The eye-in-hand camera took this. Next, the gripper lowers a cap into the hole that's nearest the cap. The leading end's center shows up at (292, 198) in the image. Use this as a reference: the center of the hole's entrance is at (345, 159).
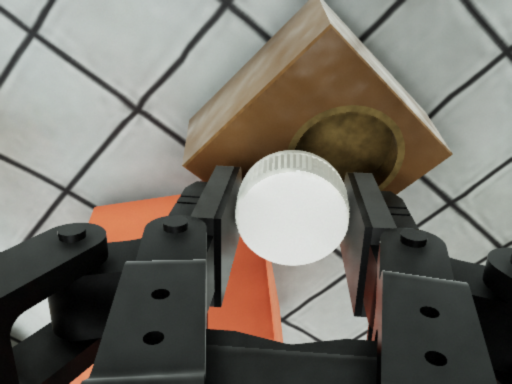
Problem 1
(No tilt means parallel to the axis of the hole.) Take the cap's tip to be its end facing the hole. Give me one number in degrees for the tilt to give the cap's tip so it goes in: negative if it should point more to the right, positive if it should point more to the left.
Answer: +3°
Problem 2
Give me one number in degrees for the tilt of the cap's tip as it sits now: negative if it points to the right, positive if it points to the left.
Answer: -3°
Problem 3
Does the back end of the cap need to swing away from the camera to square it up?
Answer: Yes
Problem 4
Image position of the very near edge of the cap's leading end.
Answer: (280, 150)
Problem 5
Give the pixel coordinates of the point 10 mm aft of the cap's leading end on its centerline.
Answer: (292, 216)
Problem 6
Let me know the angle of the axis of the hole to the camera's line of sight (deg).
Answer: 35
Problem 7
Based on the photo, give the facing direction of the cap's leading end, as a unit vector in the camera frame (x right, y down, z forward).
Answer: [0.07, -0.46, 0.88]
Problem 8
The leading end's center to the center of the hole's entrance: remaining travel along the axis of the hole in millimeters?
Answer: 13.8 mm
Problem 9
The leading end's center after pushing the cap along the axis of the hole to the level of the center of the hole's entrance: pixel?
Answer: (288, 170)
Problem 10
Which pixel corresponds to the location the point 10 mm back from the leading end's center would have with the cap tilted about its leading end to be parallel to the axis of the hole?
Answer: (295, 222)
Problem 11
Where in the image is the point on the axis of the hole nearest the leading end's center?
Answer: (354, 186)
